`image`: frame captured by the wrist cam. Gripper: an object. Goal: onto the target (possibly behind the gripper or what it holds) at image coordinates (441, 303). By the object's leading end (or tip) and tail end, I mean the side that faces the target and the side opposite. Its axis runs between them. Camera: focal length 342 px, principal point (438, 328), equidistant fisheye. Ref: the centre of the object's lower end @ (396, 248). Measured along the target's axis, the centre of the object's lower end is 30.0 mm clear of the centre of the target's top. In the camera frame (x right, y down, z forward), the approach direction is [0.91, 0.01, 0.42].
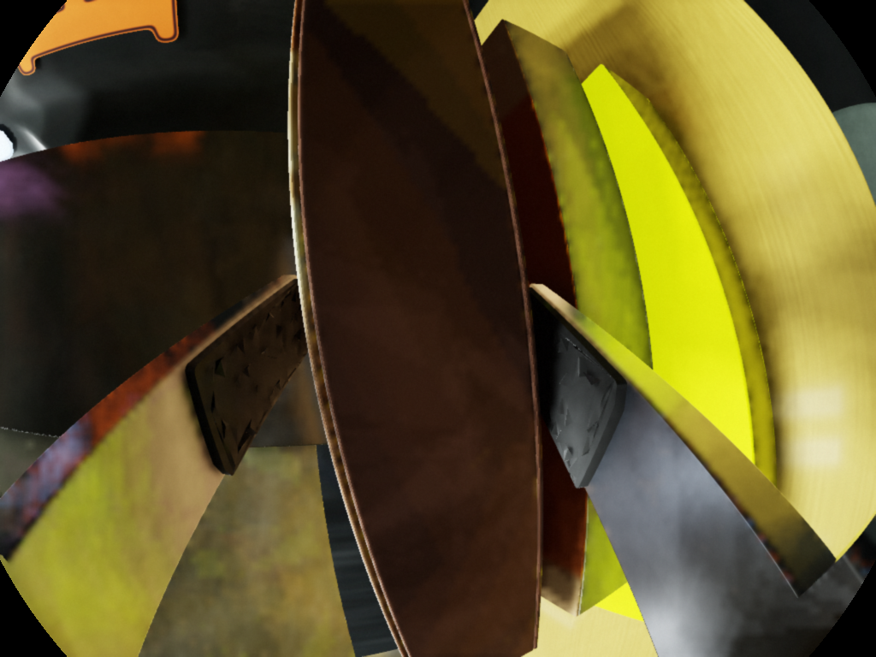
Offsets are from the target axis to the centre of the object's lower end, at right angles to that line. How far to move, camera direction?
16 mm away from the camera.

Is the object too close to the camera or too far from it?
Too close

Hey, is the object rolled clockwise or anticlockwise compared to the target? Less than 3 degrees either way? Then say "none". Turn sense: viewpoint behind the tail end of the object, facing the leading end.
clockwise

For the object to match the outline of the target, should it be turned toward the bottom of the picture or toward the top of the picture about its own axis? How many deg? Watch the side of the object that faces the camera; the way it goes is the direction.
up, 11 degrees

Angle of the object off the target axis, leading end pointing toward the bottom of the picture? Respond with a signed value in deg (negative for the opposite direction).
-10

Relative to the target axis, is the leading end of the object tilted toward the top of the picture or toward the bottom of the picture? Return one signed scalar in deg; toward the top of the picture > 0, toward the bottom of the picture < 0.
10

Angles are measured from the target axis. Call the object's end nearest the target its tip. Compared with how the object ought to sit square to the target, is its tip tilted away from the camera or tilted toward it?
Toward it

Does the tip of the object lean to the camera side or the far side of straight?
It leans to the camera side, by 2°.

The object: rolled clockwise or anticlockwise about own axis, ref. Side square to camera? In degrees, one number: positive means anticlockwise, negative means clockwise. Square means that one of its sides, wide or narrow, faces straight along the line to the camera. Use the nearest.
9

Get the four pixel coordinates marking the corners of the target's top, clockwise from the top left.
(502, 17), (576, 619), (401, 493), (388, 186)

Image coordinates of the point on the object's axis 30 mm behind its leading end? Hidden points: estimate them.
(324, 256)

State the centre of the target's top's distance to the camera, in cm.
16.9 cm

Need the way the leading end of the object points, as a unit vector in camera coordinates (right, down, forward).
[0.92, -0.16, 0.36]

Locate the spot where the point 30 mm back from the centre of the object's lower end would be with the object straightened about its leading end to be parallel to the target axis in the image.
(324, 242)

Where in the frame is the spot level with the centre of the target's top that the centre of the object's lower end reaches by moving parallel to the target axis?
(460, 255)
